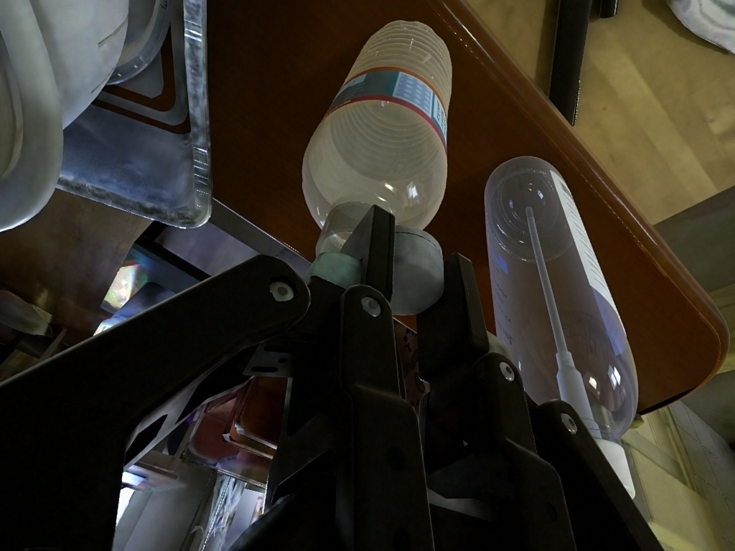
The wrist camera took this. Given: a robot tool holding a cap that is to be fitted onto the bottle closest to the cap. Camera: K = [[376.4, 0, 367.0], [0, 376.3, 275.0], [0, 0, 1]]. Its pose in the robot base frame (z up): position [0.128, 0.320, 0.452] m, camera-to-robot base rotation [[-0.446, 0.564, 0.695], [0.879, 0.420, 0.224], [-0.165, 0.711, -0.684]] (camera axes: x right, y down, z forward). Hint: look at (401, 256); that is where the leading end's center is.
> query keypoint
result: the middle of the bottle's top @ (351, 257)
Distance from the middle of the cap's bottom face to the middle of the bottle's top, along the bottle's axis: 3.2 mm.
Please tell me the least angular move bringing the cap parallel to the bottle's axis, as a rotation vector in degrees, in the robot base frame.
[4, 2, 0]
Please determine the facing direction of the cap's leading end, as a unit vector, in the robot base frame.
[0.03, -0.06, -1.00]
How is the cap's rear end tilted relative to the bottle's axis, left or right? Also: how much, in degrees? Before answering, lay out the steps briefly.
Leading end at (401, 256)
10 mm back along its center line: (400, 278)
If it were straight, that would be at (398, 278)
The difference has a component of 2.2 px right
At about 3.23 px/mm, that's 2.2 / 3.23 = 0.7 mm
Its rear end leans asin(0.7 / 10) = 4° that way, so its leading end points left
So: Right, 4°
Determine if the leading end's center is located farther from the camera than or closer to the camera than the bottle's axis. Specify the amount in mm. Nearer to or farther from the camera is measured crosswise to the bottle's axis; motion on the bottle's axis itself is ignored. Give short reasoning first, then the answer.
Leading end at (401, 256), bottle at (351, 257)
Gap along the axis ≈ 3.2 mm
Pushed straight on, it lands at (402, 249)
Its miss has a component of 18.9 px closer to the camera
Scale that way ≈ 2.12 px/mm
Offset = 18.9 / 2.12 = 8.9 mm
So: Closer, 8.9 mm
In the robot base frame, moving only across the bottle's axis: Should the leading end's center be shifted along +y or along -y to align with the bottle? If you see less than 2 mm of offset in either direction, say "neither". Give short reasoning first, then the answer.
Move right ≈ -16.5 mm, along [-0.32, 0.95, 0.00]
Move farther from the camera ≈ 8.9 mm, along [0.95, 0.32, 0.00]
y: -16.5 × 0.95 + 8.9 × 0.32 = -12.8 mm
So: -y
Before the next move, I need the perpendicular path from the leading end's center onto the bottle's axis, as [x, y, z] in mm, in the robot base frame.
[13.8, -12.8, 0.0]
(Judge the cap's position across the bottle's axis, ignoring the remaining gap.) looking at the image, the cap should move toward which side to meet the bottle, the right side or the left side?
the left side
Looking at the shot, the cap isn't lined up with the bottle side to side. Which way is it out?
Right
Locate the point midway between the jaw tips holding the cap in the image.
(407, 251)
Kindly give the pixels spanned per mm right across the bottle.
2.8
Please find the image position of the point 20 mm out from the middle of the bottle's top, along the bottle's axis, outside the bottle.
(338, 300)
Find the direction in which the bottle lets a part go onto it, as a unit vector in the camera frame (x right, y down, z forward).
[0.16, -0.71, 0.68]
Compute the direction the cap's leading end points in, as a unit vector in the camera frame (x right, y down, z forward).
[0.09, -0.72, 0.69]
